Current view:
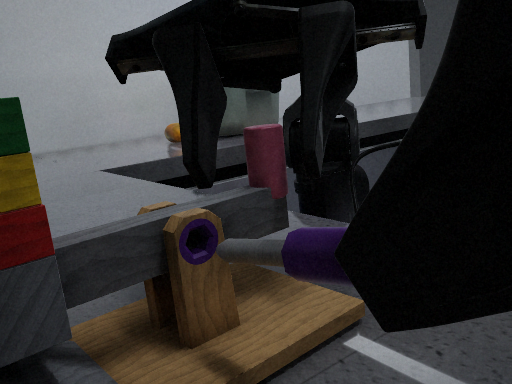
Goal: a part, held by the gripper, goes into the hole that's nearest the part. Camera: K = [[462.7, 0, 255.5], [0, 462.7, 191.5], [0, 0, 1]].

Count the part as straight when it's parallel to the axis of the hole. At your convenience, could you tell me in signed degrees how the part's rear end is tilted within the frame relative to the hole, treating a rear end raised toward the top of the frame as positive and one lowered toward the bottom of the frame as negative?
+9°
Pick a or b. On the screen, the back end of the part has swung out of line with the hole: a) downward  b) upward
b
